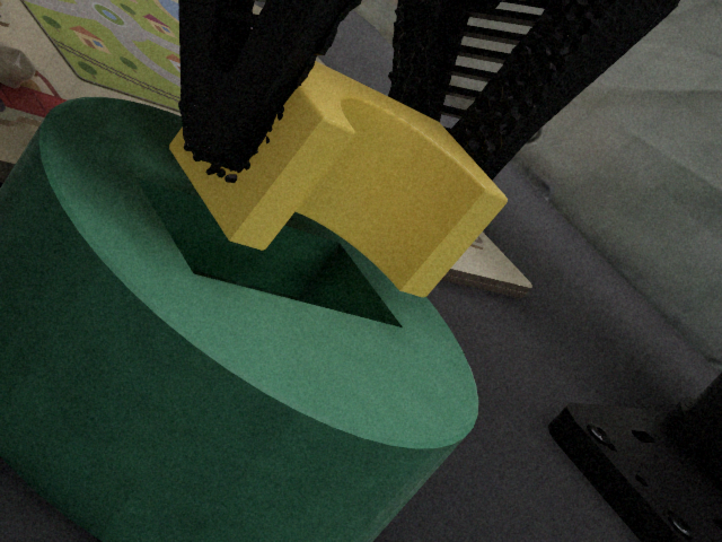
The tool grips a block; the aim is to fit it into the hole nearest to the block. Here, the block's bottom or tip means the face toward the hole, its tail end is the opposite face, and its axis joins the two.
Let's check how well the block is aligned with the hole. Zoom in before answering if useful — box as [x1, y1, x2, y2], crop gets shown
[10, 30, 450, 470]
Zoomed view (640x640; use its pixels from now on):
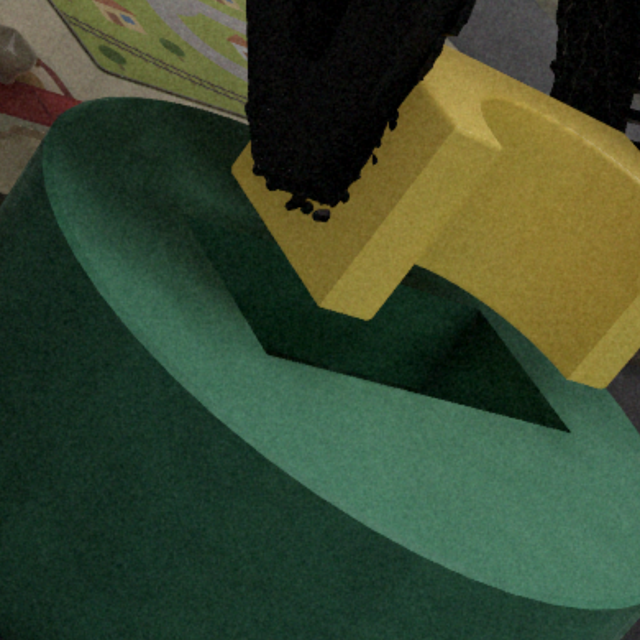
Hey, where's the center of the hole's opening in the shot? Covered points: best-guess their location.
(387, 329)
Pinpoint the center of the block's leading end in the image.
(425, 288)
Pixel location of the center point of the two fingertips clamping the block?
(447, 250)
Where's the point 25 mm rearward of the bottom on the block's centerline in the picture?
(535, 149)
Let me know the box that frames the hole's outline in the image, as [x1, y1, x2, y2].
[180, 212, 571, 433]
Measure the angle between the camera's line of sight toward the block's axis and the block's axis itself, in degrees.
71°
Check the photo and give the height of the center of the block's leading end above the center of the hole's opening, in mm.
8.9 mm
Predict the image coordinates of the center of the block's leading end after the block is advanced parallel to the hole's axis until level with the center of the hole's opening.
(389, 336)
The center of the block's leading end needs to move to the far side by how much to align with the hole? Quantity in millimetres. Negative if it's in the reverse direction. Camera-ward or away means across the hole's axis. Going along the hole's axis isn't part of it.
1.8
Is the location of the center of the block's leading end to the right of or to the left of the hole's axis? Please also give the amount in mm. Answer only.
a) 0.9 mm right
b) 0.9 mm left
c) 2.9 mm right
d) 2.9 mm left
a
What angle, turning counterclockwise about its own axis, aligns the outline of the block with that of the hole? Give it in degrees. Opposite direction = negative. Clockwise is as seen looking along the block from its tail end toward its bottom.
-1
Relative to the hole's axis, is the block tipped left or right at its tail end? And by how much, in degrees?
Right, 1°
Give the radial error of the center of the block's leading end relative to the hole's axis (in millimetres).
2.1 mm
